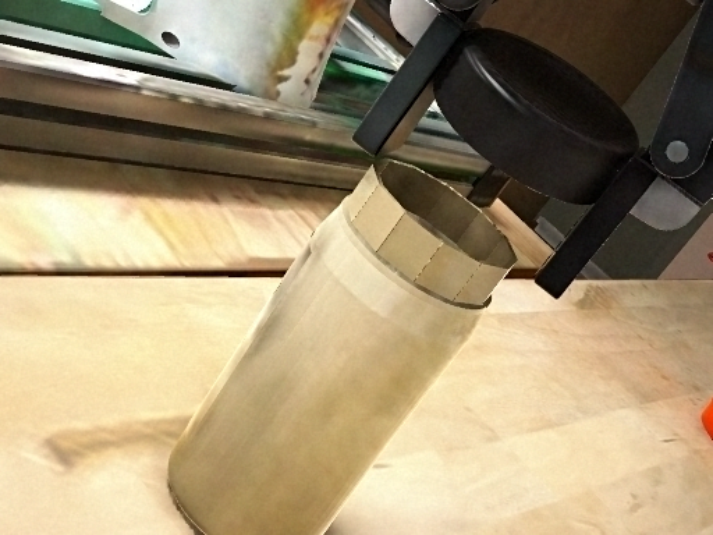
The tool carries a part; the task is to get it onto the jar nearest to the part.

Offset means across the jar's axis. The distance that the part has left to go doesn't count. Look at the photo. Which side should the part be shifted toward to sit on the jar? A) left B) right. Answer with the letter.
A
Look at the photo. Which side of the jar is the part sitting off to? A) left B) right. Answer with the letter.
B
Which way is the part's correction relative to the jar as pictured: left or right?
Left
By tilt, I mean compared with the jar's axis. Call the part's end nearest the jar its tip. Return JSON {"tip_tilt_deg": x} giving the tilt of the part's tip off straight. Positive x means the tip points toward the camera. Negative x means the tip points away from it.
{"tip_tilt_deg": -7.2}
